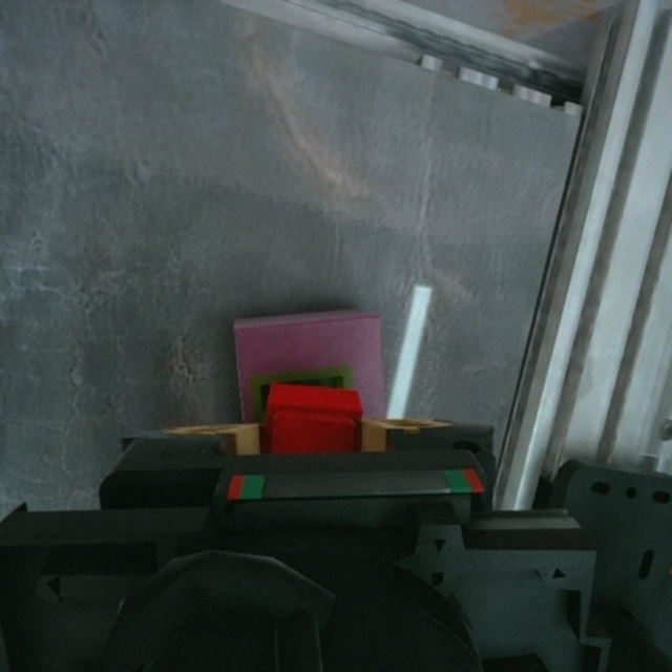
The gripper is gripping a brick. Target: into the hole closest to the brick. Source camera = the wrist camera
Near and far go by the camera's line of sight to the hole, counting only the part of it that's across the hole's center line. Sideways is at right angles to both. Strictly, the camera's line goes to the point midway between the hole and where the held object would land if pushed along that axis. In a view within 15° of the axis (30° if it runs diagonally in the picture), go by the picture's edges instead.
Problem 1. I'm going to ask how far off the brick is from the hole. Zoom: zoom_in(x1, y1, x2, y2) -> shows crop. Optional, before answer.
zoom_in(220, 350, 410, 540)
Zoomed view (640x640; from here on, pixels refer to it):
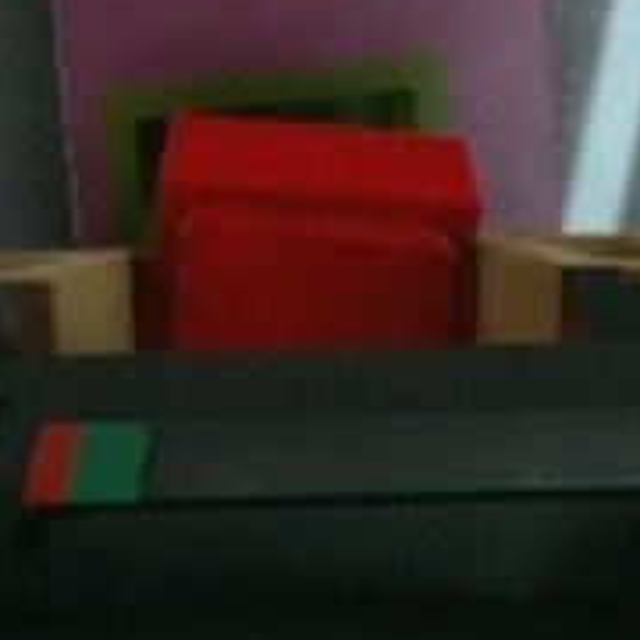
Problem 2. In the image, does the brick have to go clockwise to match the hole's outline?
No.
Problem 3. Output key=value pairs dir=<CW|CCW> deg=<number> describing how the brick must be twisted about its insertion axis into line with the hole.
dir=CCW deg=9
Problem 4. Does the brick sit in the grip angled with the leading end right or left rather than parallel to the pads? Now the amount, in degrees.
0°
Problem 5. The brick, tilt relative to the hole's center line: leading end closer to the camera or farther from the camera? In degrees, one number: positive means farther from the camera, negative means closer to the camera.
-2
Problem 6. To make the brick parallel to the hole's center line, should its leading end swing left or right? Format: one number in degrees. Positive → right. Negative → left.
-11
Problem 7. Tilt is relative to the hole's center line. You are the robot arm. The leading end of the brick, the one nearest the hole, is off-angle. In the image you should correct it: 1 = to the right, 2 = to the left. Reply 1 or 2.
2
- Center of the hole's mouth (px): (287, 239)
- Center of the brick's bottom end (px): (306, 260)
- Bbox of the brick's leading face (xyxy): [150, 112, 466, 401]
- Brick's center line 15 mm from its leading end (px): (306, 321)
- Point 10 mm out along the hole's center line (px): (301, 265)
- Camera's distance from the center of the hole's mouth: 20.6 cm
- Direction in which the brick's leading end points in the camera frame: [-0.05, -0.24, 0.97]
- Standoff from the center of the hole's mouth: 9.3 mm
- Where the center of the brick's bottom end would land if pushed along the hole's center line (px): (293, 236)
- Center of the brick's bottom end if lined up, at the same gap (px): (300, 263)
